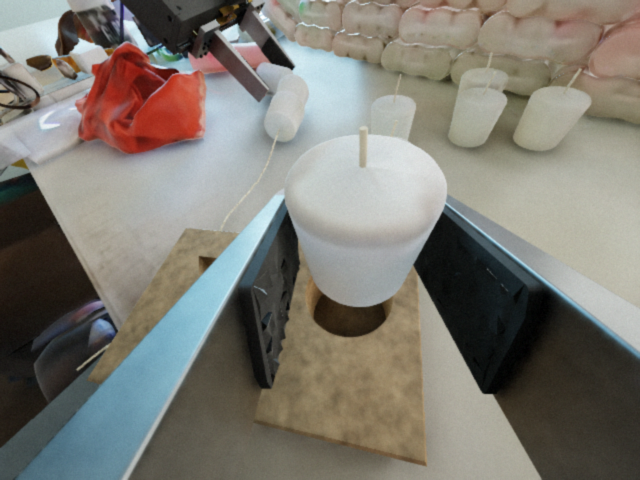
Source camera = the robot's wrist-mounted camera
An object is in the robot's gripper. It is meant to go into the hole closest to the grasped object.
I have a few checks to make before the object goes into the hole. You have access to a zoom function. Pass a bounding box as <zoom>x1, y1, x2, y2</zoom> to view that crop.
<zoom>190, 60, 490, 360</zoom>
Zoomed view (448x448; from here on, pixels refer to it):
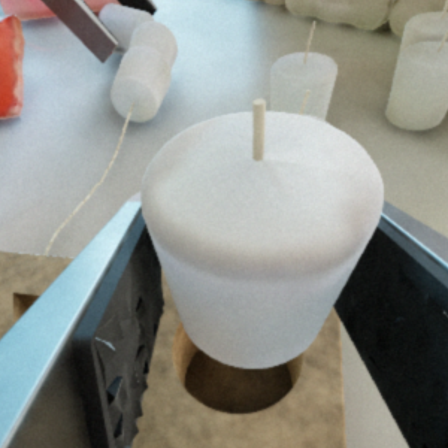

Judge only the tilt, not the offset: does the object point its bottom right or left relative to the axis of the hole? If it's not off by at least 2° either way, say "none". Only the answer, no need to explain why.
none

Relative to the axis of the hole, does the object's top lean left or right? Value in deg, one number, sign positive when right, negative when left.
1

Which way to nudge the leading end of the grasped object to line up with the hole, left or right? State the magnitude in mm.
3.5 mm left

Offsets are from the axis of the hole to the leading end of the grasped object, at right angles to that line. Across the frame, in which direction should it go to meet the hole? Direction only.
left

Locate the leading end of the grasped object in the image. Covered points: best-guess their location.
(249,305)

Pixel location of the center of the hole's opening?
(236,346)

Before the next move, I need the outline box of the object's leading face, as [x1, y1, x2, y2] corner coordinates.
[180, 252, 320, 371]

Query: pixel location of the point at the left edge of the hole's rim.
(172,345)

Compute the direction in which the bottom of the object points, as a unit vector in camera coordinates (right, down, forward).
[0.08, 0.61, 0.79]

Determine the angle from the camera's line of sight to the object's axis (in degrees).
32

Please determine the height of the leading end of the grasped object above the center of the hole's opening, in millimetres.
23.5

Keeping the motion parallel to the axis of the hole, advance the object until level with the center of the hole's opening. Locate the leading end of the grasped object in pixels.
(248,347)

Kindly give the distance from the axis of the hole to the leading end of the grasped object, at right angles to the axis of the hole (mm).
3.5
